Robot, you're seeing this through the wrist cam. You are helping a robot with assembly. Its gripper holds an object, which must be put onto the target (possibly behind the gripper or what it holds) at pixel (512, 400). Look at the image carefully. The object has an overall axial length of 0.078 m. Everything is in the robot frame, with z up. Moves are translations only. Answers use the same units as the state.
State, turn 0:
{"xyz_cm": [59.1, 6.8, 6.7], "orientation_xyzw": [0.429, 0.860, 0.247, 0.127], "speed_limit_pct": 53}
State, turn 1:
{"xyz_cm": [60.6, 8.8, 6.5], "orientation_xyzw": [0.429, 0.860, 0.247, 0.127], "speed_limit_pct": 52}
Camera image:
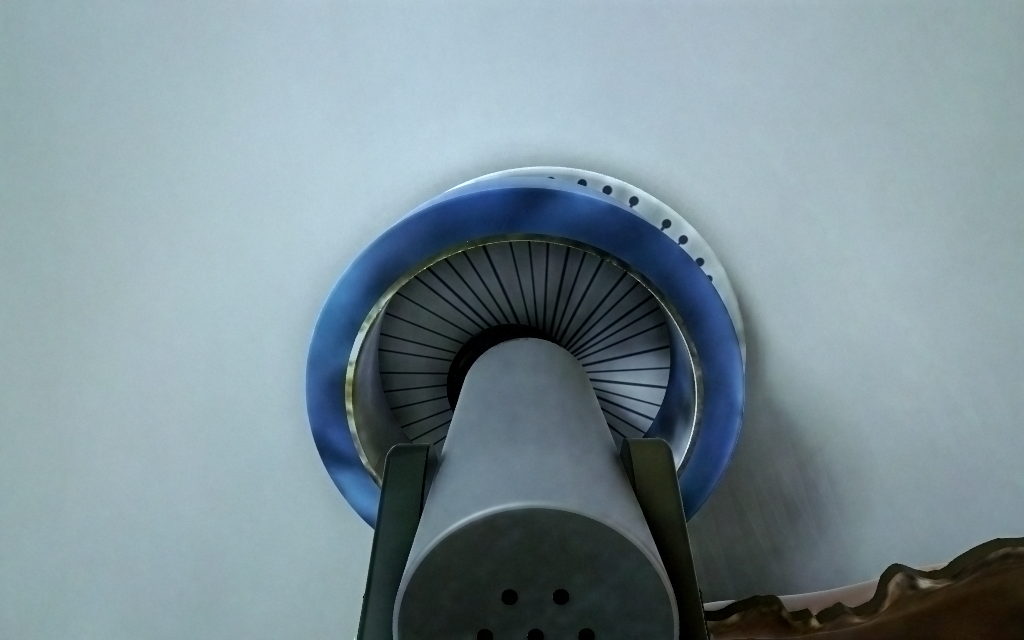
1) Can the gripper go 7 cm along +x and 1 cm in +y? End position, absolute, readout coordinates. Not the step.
[67.6, 9.8, 6.5]

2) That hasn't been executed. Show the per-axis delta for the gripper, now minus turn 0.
[1.5, 2.0, -0.2]

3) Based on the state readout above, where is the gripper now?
[60.6, 8.8, 6.5]
